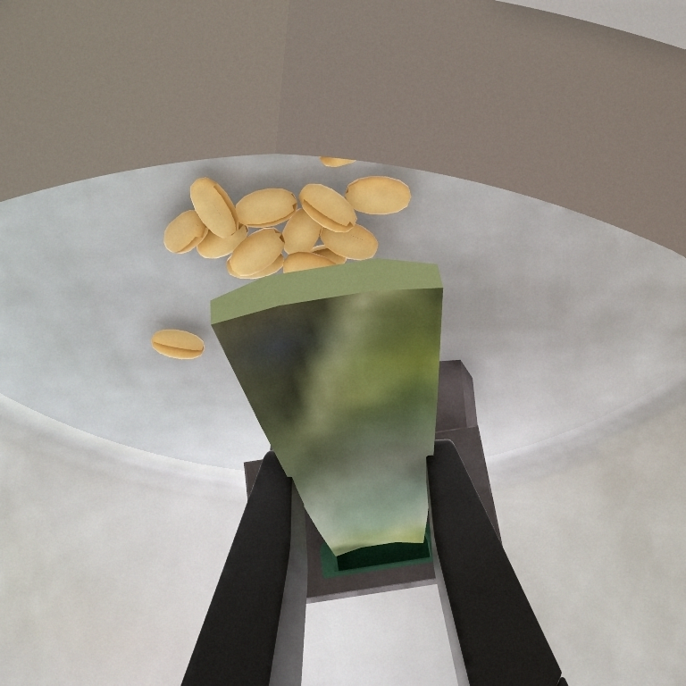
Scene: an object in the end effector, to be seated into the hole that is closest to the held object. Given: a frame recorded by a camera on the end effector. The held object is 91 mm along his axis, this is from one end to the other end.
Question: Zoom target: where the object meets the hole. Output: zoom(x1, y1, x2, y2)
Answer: zoom(200, 360, 460, 620)
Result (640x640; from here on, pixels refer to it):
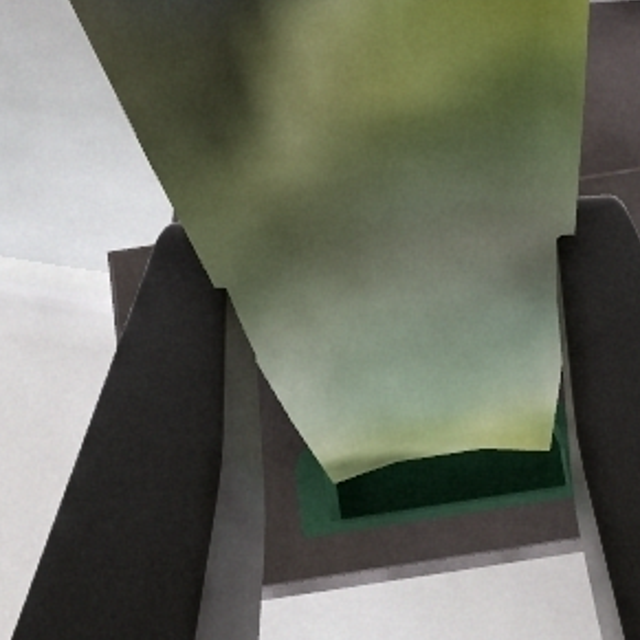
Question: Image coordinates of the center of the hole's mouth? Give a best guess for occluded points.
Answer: [442, 451]
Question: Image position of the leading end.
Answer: [437, 438]
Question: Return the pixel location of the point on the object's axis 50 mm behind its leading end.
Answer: [387, 192]
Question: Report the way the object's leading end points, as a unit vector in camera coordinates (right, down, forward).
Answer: [0.10, 0.50, 0.86]
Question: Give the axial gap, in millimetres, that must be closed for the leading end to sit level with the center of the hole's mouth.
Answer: Hard to tell from nearly end-on: about 1 to 20 mm. A look from the side would help.
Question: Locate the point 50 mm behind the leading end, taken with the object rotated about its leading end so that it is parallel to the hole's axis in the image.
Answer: [397, 355]
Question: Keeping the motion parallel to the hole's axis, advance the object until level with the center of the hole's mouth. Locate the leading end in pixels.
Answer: [443, 451]
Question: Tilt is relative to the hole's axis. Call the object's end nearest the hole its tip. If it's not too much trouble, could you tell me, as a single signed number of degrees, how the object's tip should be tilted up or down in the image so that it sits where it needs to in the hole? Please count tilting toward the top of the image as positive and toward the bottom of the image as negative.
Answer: +11°
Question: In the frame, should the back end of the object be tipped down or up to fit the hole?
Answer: down
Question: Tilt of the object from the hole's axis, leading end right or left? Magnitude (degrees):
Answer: Right, 1 degree
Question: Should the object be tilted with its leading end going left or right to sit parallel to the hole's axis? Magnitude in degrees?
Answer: Left, 1 degree
